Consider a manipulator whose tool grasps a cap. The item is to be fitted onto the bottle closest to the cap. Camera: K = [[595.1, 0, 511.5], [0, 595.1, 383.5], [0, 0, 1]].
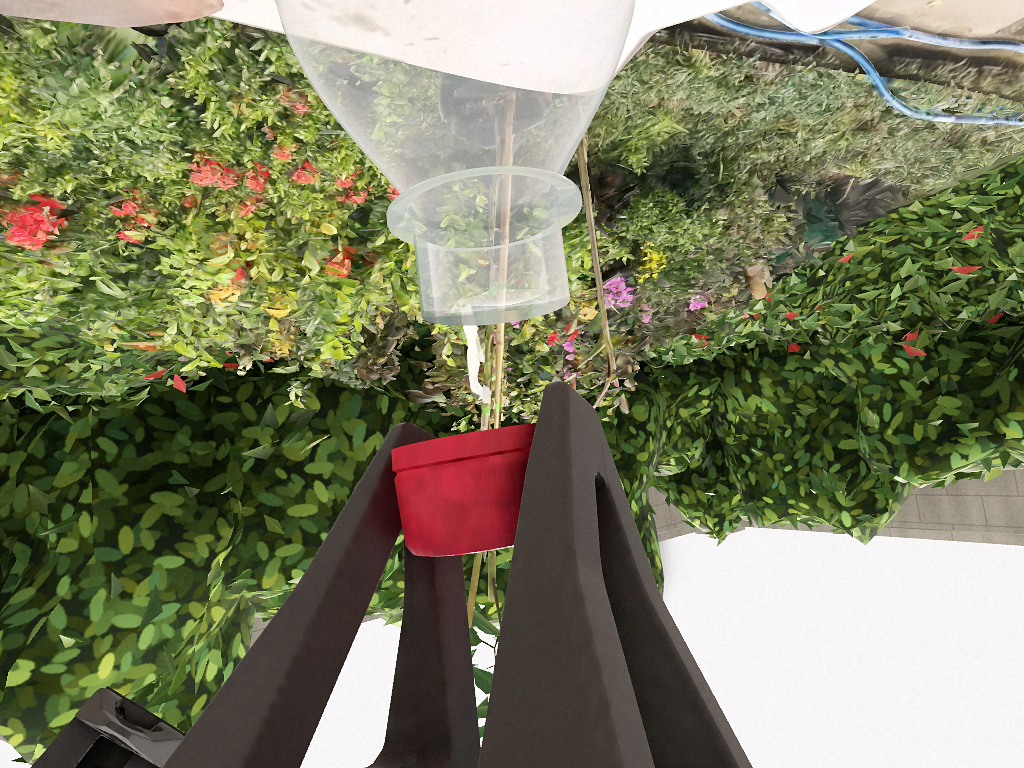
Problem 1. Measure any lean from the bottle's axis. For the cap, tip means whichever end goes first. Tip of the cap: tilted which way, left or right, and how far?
3° to the left
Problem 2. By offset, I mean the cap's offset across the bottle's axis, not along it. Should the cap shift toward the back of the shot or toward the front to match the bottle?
Toward the front
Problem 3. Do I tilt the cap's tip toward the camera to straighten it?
Yes.
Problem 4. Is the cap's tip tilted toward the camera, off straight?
No.
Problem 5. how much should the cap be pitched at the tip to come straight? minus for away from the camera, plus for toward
+2°
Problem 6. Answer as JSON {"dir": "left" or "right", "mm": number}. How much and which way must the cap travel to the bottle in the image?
{"dir": "right", "mm": 5}
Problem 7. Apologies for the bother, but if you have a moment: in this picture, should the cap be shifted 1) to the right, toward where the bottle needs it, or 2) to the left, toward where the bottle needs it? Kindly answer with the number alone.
1
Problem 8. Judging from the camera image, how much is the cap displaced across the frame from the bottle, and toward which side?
5 mm toward the left
